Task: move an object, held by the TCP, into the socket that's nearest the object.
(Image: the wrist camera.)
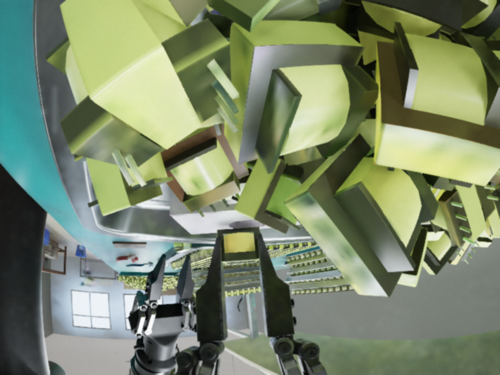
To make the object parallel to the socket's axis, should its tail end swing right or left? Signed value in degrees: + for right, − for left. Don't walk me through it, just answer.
1
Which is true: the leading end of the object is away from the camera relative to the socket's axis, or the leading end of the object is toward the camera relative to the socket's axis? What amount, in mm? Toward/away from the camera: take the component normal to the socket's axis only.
Hard to tell from this view: somewhere between 9.0 mm toward and 2.0 mm away. I'd look again from closer, or from another side.
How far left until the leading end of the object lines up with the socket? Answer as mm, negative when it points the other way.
-7.0
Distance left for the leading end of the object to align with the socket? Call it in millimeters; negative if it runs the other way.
-7.0
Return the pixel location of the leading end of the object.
(238, 229)
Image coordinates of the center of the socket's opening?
(249, 224)
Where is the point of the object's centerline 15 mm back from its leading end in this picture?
(240, 255)
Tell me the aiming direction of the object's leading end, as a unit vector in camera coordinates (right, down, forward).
[-0.09, -0.91, 0.40]
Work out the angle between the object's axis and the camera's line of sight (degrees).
77 deg
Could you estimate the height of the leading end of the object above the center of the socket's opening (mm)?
3.9 mm
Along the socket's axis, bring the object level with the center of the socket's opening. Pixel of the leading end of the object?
(237, 223)
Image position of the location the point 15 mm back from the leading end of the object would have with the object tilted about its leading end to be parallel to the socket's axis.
(240, 255)
